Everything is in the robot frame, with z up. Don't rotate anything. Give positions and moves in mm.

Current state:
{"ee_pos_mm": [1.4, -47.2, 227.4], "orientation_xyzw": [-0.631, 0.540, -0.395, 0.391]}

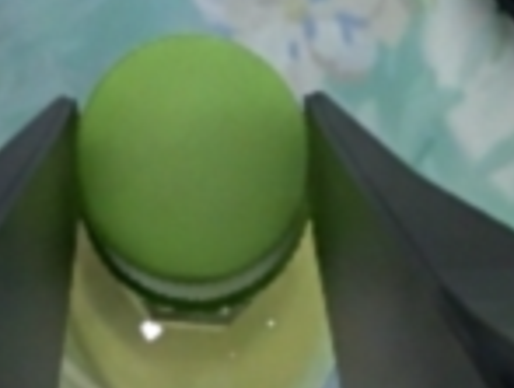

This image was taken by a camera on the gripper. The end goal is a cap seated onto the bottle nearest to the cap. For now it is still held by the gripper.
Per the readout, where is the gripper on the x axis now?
1.4 mm
